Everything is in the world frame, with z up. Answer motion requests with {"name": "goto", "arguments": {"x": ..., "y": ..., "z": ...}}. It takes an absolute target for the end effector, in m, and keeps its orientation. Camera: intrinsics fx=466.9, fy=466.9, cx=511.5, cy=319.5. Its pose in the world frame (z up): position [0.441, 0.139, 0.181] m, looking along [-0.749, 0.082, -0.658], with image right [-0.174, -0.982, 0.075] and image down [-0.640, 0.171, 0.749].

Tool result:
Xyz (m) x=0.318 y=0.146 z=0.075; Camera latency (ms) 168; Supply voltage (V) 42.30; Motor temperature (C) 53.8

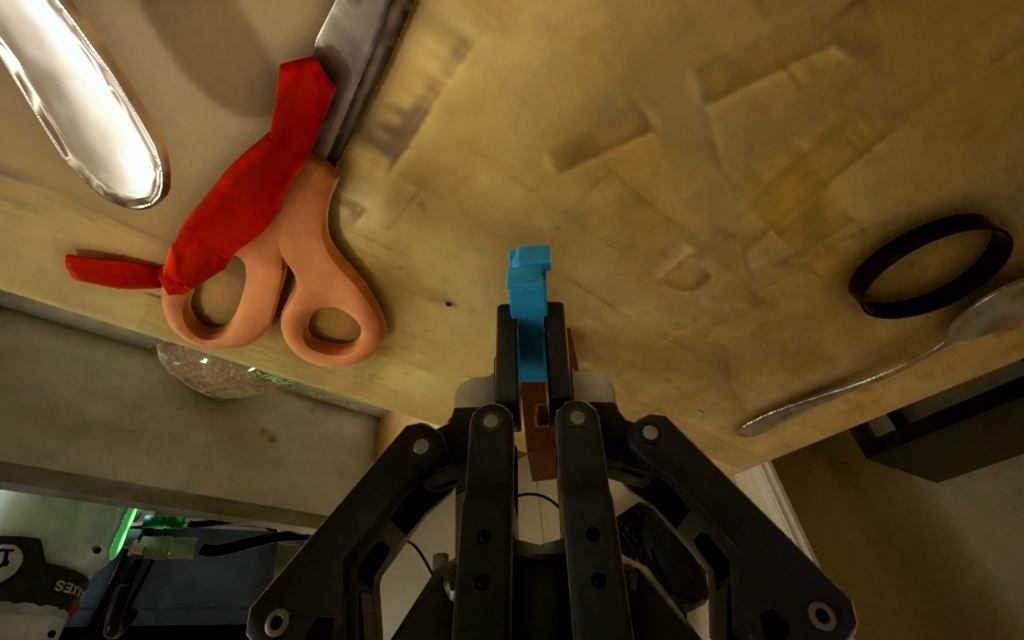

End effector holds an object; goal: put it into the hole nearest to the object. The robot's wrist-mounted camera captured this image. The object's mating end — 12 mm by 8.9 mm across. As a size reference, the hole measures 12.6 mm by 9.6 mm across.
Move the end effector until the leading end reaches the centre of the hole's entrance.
{"name": "goto", "arguments": {"x": 0.290, "y": 0.143, "z": 0.078}}
